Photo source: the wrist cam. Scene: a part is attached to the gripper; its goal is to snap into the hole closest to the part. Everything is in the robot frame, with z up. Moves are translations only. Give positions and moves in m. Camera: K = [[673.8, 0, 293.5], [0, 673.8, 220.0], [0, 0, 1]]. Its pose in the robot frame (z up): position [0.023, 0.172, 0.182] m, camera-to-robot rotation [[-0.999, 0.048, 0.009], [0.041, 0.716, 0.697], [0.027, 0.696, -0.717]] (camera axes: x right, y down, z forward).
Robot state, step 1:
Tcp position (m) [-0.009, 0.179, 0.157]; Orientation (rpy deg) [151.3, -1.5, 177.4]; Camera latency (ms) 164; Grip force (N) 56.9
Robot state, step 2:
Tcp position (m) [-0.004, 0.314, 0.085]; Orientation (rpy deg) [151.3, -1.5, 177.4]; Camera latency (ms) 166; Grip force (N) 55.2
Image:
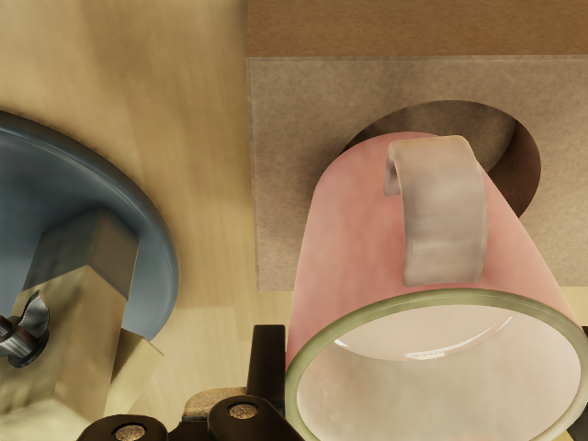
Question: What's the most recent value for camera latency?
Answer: 166 ms

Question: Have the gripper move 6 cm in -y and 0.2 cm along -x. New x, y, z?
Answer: [-0.006, 0.254, 0.085]

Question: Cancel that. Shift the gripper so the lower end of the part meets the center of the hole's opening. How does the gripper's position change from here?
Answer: [-0.010, -0.002, -0.002]
